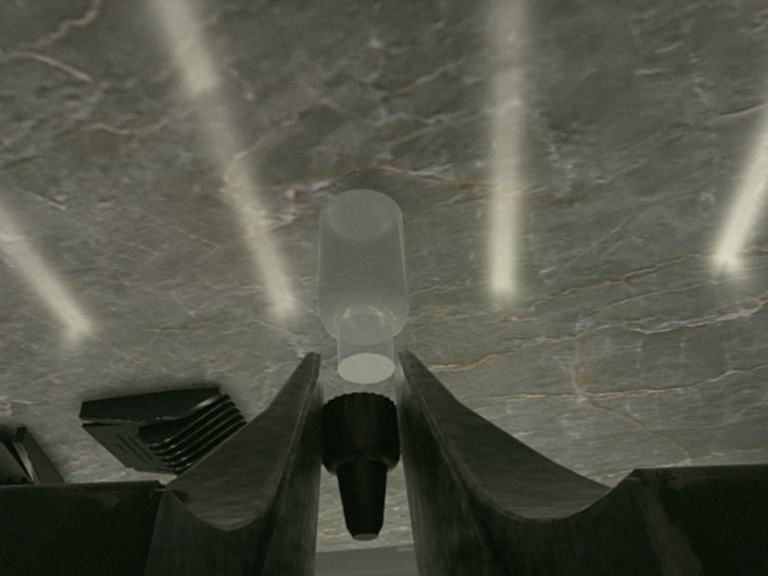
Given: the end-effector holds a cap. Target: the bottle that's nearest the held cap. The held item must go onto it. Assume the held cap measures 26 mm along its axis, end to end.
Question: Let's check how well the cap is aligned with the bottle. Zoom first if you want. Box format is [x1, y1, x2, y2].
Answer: [210, 316, 470, 576]
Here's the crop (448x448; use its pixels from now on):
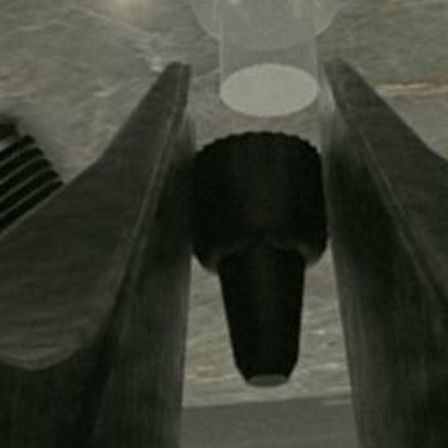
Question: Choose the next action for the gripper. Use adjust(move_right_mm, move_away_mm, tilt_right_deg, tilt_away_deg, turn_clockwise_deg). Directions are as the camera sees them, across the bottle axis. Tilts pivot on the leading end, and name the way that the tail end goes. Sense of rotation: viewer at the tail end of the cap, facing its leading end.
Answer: adjust(1.8, -3.4, -1, -2, 0)
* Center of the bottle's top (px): (269, 91)
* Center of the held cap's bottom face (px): (256, 160)
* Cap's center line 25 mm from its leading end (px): (267, 376)
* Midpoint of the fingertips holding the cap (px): (251, 44)
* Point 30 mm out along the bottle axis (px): (277, 339)
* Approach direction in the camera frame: [-0.05, -0.78, 0.62]
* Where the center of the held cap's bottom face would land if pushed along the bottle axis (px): (254, 106)
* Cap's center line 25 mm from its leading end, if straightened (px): (261, 374)
